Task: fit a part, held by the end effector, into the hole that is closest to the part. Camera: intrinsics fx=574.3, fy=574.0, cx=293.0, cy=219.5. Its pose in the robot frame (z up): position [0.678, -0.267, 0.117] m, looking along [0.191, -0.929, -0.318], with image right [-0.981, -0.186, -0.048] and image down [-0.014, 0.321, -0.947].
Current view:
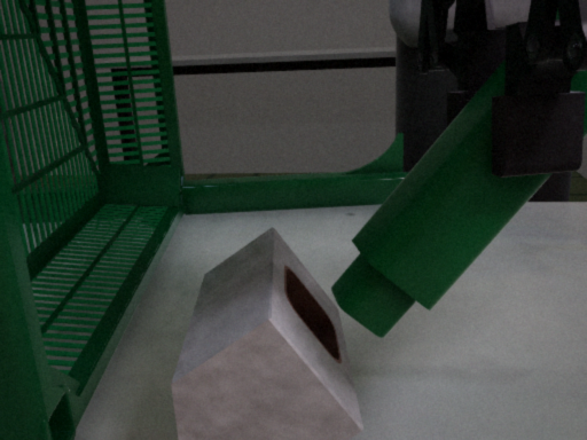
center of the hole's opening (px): [312, 312]
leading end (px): [355, 313]
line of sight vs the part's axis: 79.6°
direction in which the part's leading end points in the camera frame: [-0.63, 0.77, 0.13]
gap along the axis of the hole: 1.36 cm
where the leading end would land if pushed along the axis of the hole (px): [314, 340]
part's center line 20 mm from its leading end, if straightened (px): [418, 272]
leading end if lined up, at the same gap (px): [349, 287]
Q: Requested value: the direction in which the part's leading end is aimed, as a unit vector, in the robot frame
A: [0.63, 0.24, -0.73]
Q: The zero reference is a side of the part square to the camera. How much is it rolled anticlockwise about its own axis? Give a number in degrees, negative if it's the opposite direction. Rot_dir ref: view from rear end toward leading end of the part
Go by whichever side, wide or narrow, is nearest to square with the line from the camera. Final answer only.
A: 23.7
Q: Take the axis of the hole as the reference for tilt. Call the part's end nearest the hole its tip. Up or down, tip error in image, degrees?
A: Down 15.6°
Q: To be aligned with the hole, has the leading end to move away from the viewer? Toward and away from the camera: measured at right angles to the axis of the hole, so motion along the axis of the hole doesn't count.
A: yes
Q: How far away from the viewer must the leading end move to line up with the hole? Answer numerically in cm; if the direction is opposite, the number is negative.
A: 1.59
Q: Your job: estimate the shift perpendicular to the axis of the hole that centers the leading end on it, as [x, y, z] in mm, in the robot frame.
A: [3.2, -17.0, -0.6]
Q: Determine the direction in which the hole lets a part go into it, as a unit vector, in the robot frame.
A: [0.82, 0.17, -0.55]
